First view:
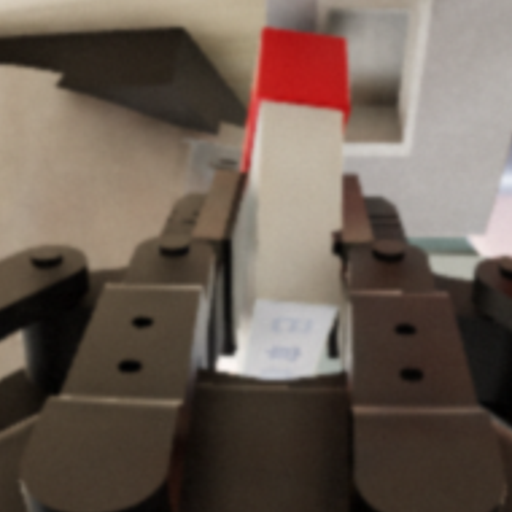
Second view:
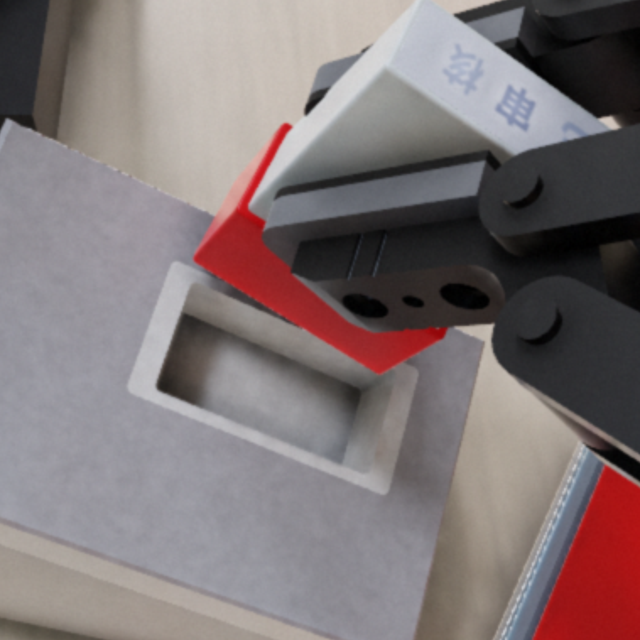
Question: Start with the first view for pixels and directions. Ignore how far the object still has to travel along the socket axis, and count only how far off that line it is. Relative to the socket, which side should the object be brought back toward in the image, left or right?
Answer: Right
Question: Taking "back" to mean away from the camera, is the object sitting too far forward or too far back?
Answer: too far back
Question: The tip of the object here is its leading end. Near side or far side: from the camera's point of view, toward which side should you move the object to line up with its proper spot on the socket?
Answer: Near side
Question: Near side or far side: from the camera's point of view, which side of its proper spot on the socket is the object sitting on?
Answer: Far side
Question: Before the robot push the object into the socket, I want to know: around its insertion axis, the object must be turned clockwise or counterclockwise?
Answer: Counterclockwise
